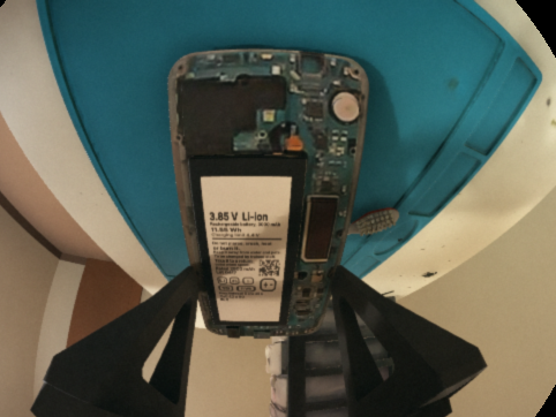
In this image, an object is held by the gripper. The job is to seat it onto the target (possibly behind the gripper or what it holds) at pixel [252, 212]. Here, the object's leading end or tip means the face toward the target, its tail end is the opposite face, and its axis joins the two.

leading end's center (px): (266, 237)
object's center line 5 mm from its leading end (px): (266, 243)
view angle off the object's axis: 33°
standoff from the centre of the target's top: 37 mm
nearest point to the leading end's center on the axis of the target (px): (249, 267)
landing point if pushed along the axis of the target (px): (267, 173)

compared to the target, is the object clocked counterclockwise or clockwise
counterclockwise

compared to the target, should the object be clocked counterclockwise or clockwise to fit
clockwise

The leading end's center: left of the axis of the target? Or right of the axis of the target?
right

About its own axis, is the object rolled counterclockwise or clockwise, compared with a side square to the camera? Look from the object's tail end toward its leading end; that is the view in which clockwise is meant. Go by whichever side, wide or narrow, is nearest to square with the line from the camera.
clockwise

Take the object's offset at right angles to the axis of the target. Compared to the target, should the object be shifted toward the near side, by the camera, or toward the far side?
Toward the far side, 35 mm.

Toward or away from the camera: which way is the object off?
Toward the camera

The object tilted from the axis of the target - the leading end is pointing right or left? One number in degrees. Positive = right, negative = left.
-1

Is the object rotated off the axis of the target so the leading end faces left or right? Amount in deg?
1° left

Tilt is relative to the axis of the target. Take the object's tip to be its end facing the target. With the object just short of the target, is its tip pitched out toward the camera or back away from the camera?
Back away from the camera

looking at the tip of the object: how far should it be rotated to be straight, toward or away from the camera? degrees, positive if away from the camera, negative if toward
-28°
